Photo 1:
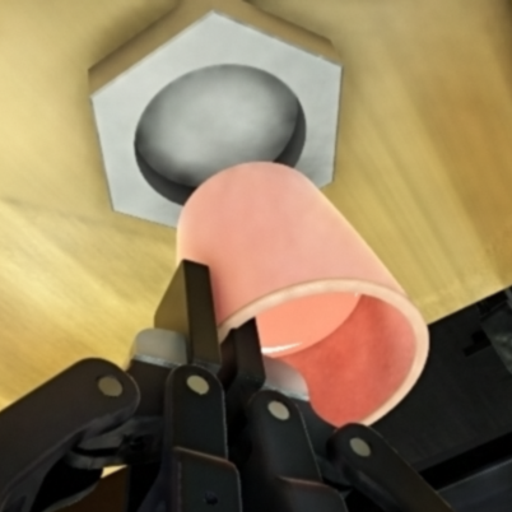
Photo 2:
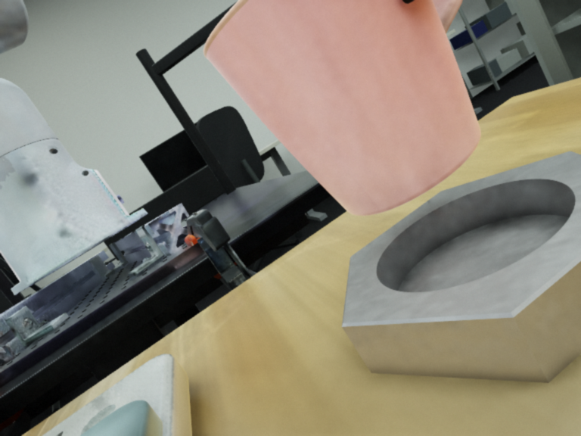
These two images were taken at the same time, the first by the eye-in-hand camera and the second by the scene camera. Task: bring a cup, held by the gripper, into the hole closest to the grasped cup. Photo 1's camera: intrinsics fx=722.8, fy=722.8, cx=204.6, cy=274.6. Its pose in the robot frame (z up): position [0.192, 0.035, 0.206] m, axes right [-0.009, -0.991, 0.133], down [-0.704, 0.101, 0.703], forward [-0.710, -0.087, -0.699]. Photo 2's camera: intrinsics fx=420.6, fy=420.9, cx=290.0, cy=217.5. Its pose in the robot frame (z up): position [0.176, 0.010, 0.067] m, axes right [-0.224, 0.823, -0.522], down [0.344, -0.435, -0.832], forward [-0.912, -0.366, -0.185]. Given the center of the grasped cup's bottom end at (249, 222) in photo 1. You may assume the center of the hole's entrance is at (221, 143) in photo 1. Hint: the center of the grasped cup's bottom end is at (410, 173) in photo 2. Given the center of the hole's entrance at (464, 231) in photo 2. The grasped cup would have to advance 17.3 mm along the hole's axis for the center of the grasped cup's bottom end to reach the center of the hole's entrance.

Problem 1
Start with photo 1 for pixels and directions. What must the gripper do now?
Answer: Swing the cup's tail end 4° to the left and 4° away from the viewer, pivoting on its leading end. Shift the cup 2 mm to the left and 20 mm toward the viewer. Then push it straight in.
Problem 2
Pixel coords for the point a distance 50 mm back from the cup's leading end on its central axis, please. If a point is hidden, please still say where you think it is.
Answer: (291, 332)
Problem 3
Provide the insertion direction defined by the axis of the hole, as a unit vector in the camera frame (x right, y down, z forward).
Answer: [-0.13, -0.70, 0.70]
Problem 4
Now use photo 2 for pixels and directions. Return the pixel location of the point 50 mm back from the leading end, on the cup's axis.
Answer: (323, 36)
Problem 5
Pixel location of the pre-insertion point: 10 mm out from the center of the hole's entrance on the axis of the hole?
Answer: (447, 201)
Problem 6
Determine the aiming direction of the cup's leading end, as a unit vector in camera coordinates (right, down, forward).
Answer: [0.58, 0.78, 0.23]
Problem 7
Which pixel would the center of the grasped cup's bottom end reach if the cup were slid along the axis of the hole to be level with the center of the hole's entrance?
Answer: (435, 217)
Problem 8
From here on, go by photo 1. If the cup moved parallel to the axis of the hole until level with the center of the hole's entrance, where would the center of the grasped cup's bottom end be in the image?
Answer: (240, 189)
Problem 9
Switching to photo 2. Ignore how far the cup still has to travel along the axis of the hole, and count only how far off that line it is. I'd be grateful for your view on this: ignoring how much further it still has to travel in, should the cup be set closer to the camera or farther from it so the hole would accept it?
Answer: closer
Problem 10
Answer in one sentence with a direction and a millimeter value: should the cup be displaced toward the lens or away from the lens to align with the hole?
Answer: It should be displaced 20 mm toward the lens.
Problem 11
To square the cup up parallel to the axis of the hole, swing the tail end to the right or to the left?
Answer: right
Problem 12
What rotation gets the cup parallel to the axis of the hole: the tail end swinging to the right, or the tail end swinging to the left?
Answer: right
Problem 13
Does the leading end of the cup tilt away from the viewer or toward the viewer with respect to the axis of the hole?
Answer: away
